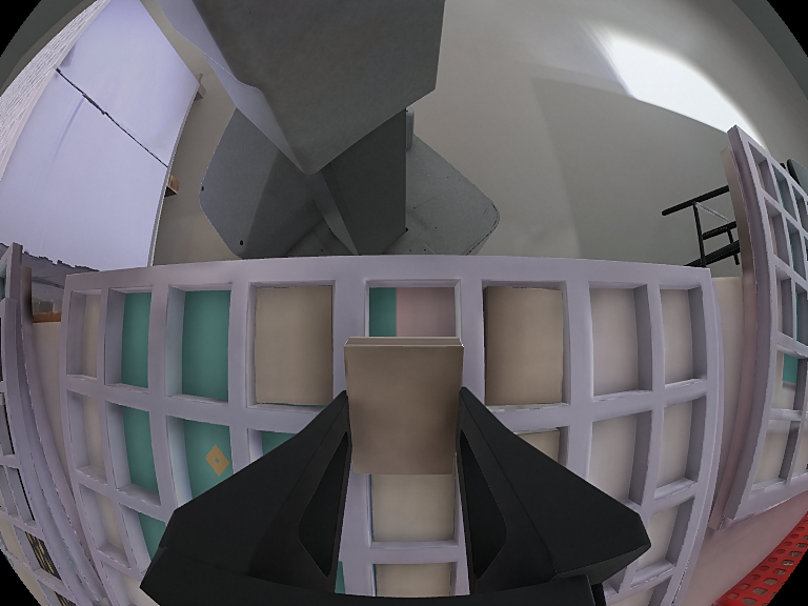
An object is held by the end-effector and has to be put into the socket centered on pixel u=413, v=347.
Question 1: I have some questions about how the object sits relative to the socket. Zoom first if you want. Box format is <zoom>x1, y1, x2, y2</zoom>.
<zoom>260, 170, 600, 510</zoom>
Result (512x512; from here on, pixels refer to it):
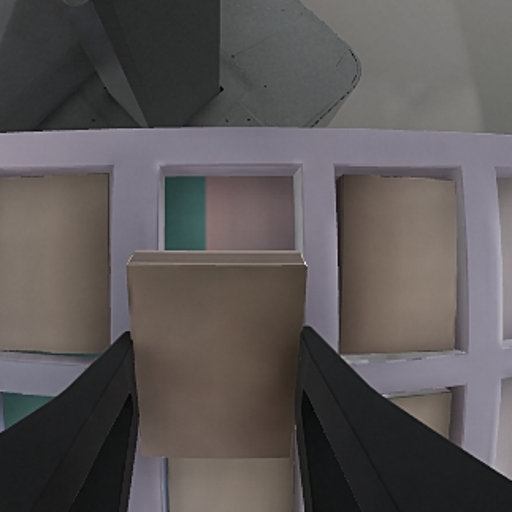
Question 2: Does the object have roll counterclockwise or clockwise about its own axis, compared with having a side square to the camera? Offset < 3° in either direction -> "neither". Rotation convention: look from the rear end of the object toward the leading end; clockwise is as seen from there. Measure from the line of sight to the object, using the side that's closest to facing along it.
neither
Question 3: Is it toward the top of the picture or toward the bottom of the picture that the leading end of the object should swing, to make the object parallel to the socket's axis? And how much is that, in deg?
down, 21°
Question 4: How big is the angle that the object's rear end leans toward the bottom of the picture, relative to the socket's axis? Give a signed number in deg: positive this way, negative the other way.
21
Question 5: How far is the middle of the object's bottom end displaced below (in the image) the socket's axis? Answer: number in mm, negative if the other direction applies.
21.2
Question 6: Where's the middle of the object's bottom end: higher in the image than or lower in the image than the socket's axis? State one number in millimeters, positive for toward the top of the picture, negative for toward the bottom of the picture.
-21.2
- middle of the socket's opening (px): [231, 266]
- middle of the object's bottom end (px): [216, 352]
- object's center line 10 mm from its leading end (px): [216, 374]
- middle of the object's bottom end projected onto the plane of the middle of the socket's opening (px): [217, 344]
